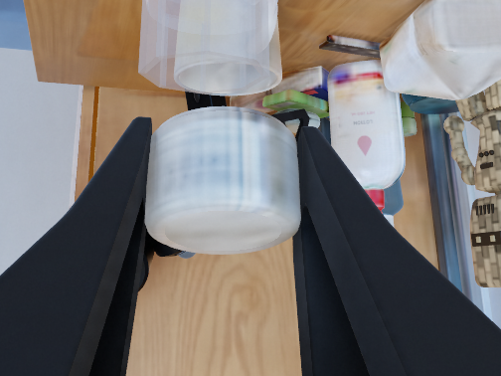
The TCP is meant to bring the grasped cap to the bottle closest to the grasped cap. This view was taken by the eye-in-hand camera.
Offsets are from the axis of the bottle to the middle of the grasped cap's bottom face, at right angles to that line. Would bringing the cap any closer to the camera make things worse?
No
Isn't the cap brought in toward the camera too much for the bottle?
No
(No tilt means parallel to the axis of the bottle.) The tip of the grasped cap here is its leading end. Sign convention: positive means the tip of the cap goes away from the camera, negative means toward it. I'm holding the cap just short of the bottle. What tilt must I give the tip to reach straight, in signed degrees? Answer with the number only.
-15
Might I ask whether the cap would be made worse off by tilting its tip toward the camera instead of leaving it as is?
No
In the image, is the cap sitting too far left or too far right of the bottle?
Right
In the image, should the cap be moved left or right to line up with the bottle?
Left
